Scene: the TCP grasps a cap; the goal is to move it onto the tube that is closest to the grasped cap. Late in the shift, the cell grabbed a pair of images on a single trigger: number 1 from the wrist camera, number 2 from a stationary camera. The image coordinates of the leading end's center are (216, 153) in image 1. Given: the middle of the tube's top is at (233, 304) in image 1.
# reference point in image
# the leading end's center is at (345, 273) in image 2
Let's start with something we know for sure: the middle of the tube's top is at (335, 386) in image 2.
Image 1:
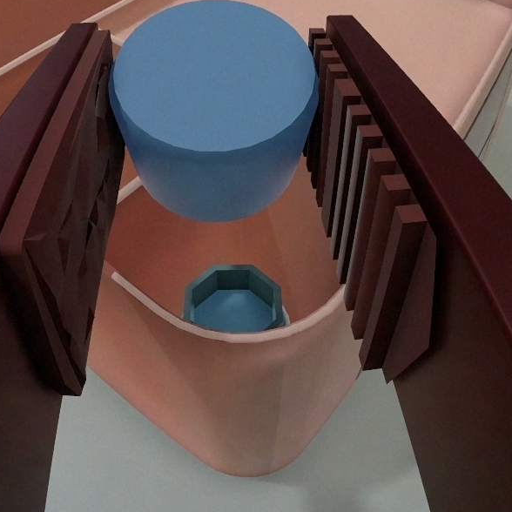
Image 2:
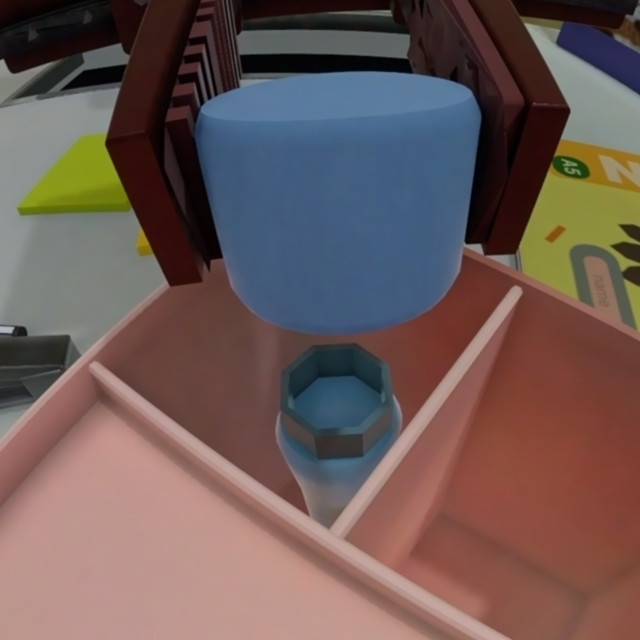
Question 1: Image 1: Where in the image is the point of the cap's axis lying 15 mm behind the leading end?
(214, 95)

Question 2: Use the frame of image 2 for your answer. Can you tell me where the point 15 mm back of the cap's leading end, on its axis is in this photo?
(338, 146)

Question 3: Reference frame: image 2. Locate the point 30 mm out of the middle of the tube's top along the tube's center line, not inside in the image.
(327, 254)

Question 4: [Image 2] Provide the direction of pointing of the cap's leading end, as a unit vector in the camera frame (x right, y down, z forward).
[-0.01, 0.72, 0.69]

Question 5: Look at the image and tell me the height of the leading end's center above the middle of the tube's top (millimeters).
34

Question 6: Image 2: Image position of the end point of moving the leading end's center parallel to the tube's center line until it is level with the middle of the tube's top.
(350, 426)

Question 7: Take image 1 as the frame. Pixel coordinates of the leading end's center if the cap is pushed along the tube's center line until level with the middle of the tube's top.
(222, 270)

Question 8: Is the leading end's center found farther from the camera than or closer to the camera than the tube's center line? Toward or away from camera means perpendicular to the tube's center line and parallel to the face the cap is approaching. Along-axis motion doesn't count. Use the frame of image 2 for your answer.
Closer

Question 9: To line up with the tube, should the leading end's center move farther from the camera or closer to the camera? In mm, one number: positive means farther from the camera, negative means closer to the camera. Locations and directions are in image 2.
8

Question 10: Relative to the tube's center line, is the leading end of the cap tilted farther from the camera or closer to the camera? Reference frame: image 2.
Closer

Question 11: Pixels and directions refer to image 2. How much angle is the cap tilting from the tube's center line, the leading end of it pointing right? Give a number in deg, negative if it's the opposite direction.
1

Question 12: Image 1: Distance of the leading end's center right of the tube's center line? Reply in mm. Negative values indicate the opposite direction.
-2

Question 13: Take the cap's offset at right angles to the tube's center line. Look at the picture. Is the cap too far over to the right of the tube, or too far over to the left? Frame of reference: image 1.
left
